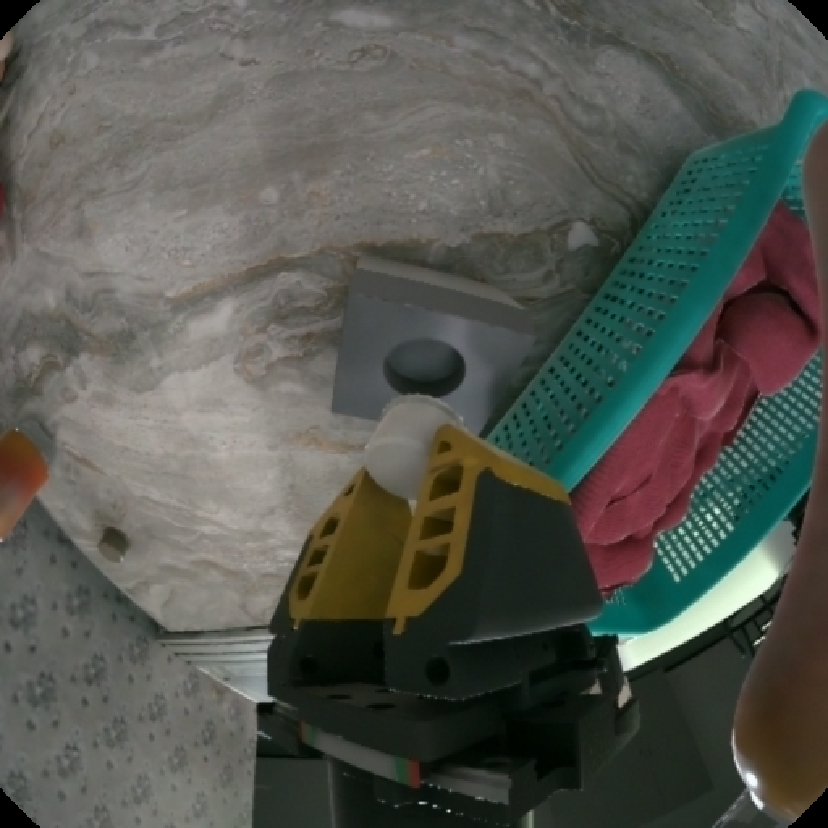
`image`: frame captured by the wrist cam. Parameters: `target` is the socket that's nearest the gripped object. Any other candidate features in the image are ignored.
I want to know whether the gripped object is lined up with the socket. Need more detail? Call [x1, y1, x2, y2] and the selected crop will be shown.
[310, 270, 550, 510]
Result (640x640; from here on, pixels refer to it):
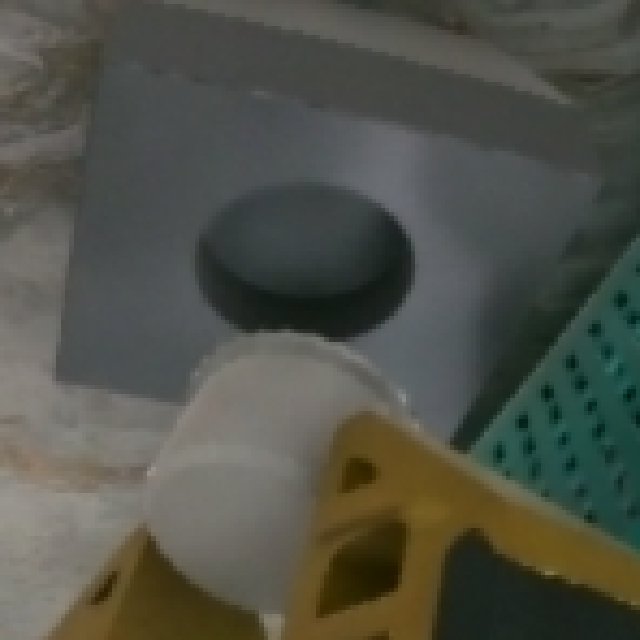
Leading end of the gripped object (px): [303, 431]
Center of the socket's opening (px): [304, 270]
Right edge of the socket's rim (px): [415, 273]
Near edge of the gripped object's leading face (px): [311, 333]
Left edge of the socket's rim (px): [193, 267]
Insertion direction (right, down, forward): [0.04, -0.75, 0.66]
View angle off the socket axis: 43°
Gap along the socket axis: 39.0 mm
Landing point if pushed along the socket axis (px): [308, 238]
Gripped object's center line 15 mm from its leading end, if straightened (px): [300, 525]
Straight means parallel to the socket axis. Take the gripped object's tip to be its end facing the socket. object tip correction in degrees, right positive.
-15
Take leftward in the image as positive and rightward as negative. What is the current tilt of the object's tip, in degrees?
-15°
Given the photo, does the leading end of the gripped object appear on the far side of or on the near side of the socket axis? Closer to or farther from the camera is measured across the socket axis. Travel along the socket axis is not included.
Near side
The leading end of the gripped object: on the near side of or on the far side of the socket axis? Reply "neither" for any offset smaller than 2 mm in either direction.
Near side
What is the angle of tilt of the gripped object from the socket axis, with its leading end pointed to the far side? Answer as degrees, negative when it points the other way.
+9
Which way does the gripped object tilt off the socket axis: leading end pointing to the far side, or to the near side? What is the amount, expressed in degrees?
9° to the far side
